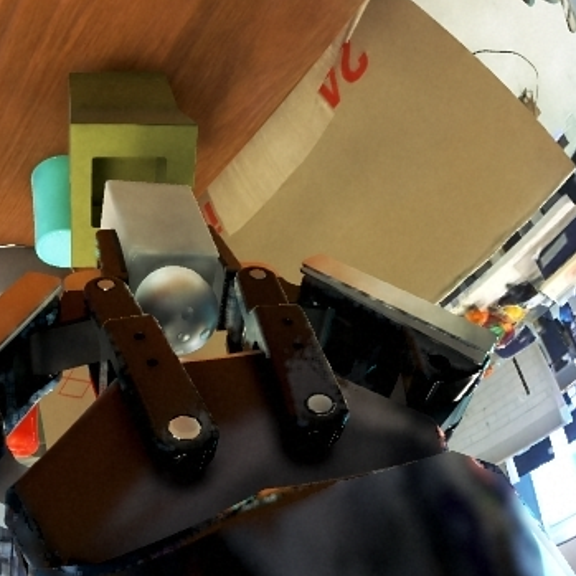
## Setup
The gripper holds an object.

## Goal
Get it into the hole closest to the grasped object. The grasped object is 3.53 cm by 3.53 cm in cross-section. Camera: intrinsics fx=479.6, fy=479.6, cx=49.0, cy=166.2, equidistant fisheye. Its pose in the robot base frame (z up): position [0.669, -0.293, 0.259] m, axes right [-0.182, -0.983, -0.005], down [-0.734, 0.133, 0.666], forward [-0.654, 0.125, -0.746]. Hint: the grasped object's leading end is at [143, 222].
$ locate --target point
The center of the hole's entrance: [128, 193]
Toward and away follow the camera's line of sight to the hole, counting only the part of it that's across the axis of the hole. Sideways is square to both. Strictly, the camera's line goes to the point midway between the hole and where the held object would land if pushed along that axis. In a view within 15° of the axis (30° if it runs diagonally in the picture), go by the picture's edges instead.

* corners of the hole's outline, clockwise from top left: [91, 157], [167, 157], [162, 227], [91, 227]
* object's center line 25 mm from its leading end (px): [152, 248]
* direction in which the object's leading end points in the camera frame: [0.03, -0.29, 0.96]
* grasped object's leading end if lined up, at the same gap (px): [137, 221]
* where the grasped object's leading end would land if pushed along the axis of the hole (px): [133, 193]

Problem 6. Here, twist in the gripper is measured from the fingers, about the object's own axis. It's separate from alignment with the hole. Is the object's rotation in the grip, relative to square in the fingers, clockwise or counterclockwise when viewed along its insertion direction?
Clockwise

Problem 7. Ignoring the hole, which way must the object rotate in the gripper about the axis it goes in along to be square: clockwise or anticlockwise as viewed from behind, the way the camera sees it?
anticlockwise

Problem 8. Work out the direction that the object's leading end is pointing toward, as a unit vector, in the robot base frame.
[-0.42, 0.05, -0.91]

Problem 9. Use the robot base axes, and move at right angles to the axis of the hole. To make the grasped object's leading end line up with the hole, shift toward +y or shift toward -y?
+y

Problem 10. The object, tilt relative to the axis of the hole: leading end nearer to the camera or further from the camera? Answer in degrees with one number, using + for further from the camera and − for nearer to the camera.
-1

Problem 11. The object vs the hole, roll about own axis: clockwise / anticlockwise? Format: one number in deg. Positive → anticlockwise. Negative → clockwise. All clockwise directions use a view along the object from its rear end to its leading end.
-5

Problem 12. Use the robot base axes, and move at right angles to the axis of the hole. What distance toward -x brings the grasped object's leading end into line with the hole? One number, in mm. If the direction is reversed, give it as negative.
-0.4

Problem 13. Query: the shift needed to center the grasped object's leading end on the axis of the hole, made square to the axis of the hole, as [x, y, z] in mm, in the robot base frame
[0.4, 2.2, -0.1]
